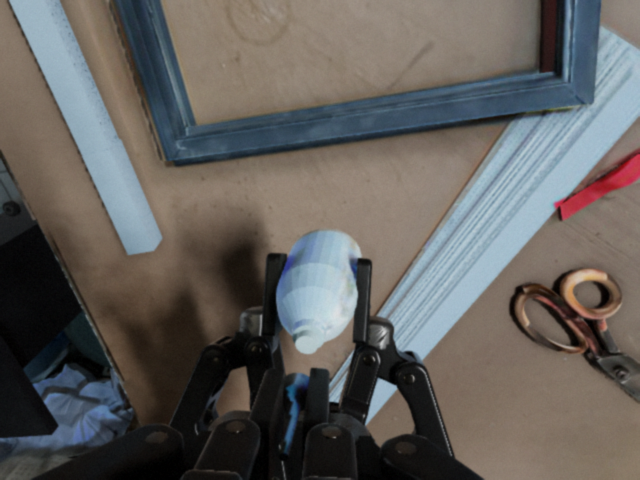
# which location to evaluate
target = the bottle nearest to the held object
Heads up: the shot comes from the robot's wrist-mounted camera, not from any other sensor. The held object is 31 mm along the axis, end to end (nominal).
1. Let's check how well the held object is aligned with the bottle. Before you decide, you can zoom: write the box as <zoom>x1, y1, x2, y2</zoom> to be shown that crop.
<zoom>200, 270, 410, 480</zoom>
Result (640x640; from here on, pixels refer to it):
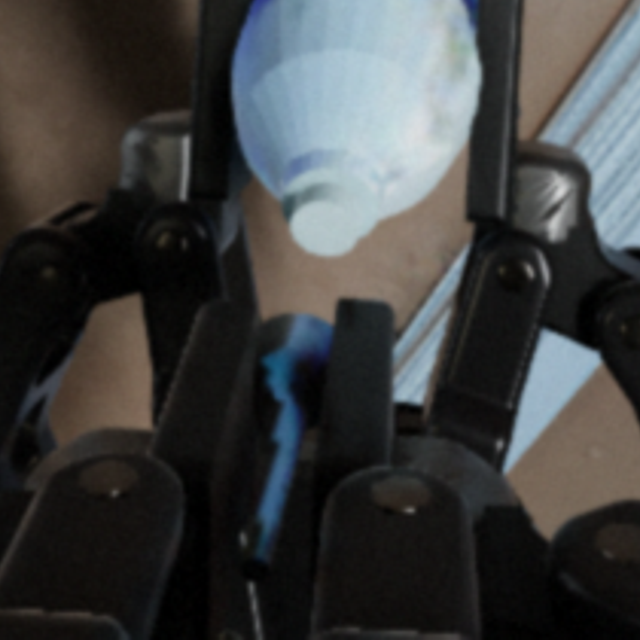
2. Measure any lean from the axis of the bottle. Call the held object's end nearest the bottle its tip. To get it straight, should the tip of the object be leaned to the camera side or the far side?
Lean it 8° to the camera side.
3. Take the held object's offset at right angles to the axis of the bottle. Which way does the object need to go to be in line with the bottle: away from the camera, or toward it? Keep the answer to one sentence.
It needs to go toward the camera.
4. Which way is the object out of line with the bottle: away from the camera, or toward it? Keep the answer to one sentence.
It is out of line away from the camera.
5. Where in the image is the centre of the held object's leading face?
(297, 359)
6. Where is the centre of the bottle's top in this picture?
(324, 229)
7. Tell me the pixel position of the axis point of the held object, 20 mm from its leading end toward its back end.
(271, 481)
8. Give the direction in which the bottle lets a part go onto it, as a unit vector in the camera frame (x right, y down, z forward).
[0.12, -0.44, 0.89]
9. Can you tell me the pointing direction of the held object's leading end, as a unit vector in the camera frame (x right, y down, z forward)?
[0.09, -0.32, 0.94]
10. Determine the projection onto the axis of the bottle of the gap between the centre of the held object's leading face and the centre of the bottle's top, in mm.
18.5 mm
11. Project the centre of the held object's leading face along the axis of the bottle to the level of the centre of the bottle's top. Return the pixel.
(320, 255)
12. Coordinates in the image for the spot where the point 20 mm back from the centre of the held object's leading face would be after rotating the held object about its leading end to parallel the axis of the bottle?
(266, 499)
